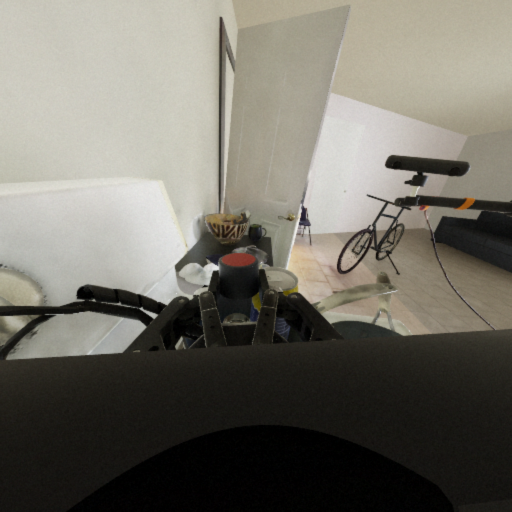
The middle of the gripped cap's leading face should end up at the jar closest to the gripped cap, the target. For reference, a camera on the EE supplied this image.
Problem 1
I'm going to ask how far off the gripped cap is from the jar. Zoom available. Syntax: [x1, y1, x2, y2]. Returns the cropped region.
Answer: [190, 260, 310, 380]
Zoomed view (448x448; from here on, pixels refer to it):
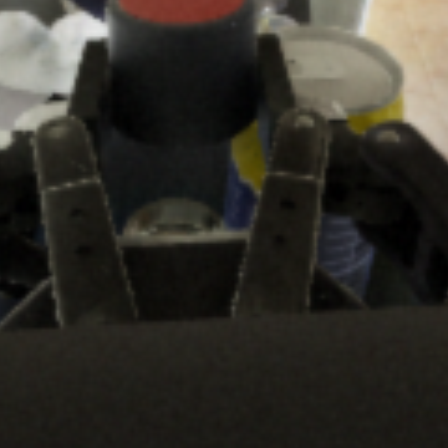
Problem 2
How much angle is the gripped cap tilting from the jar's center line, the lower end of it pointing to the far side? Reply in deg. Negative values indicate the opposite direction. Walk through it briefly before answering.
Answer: Lower end at (184, 104)
30 mm back along its center line: (182, 9)
If it were straight, that would be at (190, 12)
The difference has a component of 3.1 px to the far side
At about 1.7 px/mm, that's 3.1 / 1.7 = 1.8 mm
Its top leans asin(1.8 / 30) = 3° that way, so its lower end points to the near side
So: -3
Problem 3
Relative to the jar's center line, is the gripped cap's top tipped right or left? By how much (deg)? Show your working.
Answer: Lower end at (184, 104)
30 mm back along its center line: (182, 9)
If it were straight, that would be at (190, 12)
The difference has a component of 8.0 px left
At about 3.69 px/mm, that's 8.0 / 3.69 = 2.2 mm
Its top leans asin(2.2 / 30) = 4° that way, so its lower end points right
So: 4 deg left
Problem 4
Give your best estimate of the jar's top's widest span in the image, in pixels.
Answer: 105
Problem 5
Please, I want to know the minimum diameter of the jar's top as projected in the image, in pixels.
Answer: 79
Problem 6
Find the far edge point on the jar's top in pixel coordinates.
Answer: (178, 197)
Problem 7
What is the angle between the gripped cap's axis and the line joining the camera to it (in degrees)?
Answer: 58
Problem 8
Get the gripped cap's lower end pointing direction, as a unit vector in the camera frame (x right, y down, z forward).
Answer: [-0.02, 0.93, 0.37]
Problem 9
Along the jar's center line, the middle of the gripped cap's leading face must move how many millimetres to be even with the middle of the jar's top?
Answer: 48.5 mm
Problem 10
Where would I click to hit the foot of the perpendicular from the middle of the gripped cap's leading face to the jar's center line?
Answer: (184, 108)
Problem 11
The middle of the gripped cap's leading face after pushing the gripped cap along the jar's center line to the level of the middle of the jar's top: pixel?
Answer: (176, 230)
